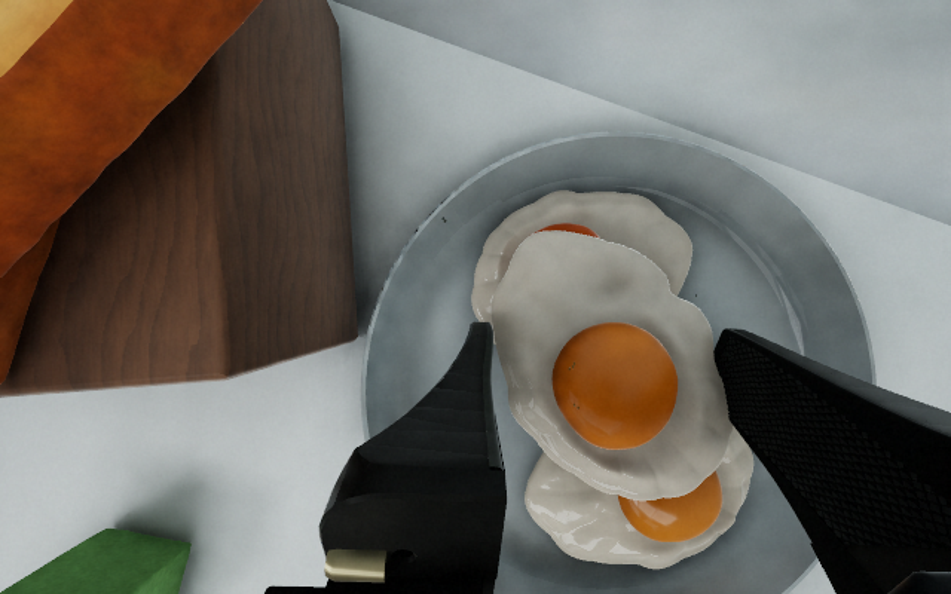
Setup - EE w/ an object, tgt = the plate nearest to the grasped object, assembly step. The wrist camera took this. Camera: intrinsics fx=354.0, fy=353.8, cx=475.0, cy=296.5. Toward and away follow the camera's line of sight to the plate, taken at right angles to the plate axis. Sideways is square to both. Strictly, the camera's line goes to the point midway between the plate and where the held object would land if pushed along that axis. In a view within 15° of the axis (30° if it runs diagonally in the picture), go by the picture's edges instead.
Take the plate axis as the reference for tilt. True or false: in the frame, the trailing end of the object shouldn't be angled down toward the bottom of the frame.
False

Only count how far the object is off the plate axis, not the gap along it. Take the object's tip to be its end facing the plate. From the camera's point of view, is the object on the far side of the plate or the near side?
The near side

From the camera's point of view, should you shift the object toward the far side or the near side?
The far side

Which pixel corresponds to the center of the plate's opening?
[623, 388]

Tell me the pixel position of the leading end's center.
[607, 360]

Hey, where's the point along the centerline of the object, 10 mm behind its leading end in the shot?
[620, 362]

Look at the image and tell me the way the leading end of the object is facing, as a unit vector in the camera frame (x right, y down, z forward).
[-0.05, 0.13, 0.99]

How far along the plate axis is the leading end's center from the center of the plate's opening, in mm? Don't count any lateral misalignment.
5 mm

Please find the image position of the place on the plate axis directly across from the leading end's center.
[630, 392]

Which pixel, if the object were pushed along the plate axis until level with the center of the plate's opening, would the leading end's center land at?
[601, 358]

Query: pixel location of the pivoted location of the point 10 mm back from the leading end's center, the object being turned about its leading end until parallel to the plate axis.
[620, 365]
